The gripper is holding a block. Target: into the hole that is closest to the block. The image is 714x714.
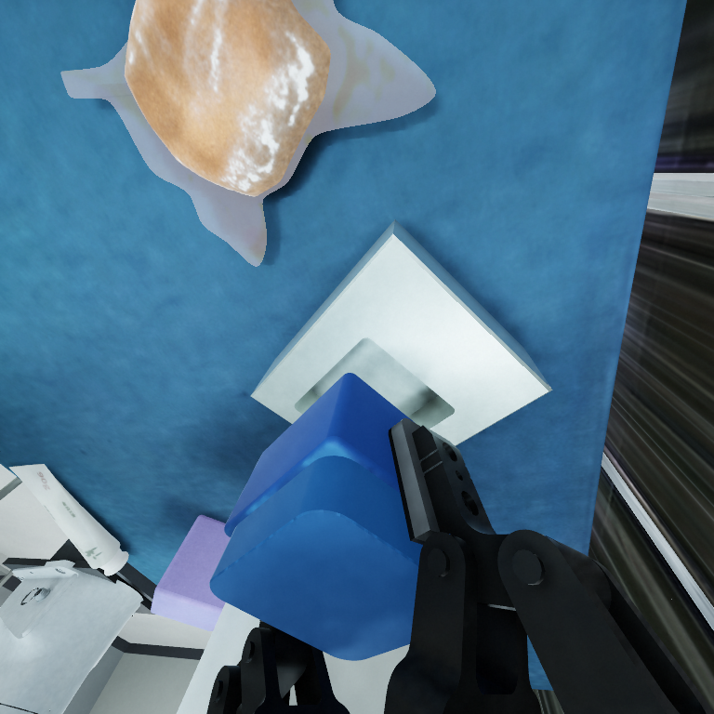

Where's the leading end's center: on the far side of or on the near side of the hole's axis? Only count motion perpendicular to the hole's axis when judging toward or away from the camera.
near side
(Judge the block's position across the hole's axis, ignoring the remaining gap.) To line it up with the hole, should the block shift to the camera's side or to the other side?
the other side
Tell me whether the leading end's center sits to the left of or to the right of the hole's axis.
left
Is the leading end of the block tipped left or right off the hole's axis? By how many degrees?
1.0 degrees left
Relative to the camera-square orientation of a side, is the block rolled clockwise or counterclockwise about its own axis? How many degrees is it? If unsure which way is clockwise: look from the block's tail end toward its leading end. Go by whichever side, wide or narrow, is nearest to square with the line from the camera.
35.7 degrees clockwise
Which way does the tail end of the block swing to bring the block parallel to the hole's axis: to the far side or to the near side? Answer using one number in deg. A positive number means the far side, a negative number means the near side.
4.8
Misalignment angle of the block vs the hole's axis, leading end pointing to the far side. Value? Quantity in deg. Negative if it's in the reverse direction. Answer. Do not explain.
4.8
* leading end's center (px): (357, 458)
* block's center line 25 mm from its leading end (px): (350, 508)
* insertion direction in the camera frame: [0.13, -0.53, 0.84]
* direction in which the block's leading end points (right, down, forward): [0.10, -0.46, 0.88]
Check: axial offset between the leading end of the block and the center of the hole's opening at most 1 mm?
no
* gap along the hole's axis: 39.9 mm
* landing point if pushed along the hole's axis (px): (366, 400)
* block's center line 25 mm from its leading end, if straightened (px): (348, 512)
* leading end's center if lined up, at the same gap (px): (363, 467)
